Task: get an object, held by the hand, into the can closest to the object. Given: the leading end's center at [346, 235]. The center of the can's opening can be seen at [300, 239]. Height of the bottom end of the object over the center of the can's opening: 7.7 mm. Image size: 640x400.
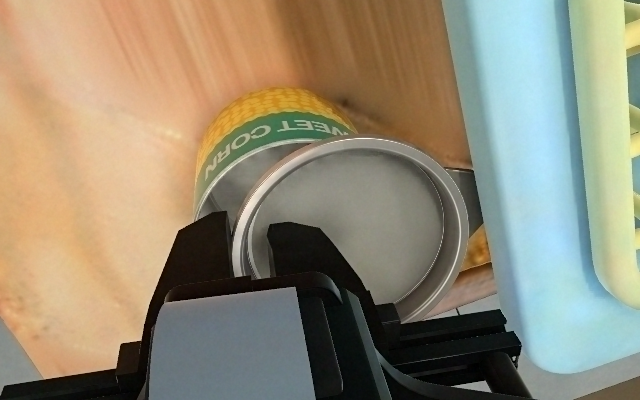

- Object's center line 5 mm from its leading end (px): [350, 244]
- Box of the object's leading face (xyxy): [244, 139, 443, 317]
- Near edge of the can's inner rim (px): [267, 148]
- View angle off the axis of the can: 31 degrees
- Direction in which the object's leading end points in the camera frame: [-0.16, -0.43, 0.89]
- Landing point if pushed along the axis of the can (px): [341, 222]
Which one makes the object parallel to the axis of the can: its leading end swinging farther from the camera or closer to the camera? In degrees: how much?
0 degrees
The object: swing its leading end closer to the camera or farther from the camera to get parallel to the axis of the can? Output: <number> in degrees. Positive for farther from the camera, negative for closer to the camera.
0
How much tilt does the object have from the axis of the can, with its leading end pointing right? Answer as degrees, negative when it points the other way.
0
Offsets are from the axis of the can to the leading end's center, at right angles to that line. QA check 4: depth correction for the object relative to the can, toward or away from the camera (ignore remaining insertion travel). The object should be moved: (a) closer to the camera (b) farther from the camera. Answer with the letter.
b
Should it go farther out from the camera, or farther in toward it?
Farther out from the camera, 1 mm.
